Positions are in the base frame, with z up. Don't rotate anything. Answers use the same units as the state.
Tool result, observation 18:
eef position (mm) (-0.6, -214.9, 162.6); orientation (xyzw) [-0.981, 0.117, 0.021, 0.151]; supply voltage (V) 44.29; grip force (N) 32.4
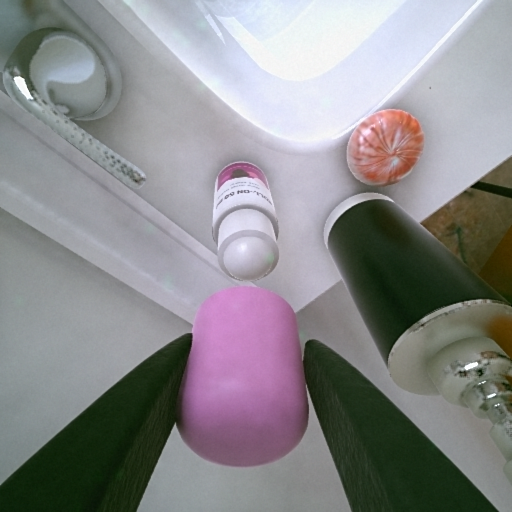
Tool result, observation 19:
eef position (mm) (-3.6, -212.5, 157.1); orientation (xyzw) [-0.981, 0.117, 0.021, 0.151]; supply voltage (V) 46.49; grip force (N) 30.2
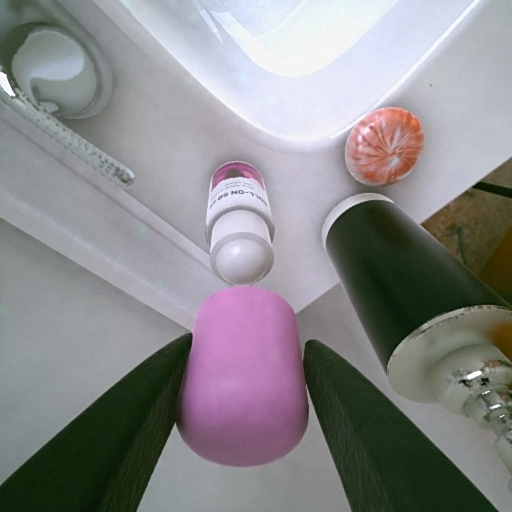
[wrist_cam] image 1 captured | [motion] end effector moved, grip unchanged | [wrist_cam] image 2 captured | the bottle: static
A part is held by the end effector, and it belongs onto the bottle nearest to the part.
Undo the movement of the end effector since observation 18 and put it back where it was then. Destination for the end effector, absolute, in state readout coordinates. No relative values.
(-0.6, -214.9, 162.6)
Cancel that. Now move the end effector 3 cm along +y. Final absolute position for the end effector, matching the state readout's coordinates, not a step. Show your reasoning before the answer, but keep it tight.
Now at (-3.6, -212.5, 157.1)
Move by (0.0, 30.0, 0.0)
x: -3.6 + 0.0 = -3.6
y: -212.5 + 30.0 = -182.5
z: 157.1 + 0.0 = 157.1
Answer: (-3.6, -182.5, 157.1)
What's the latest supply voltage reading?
46.49 V
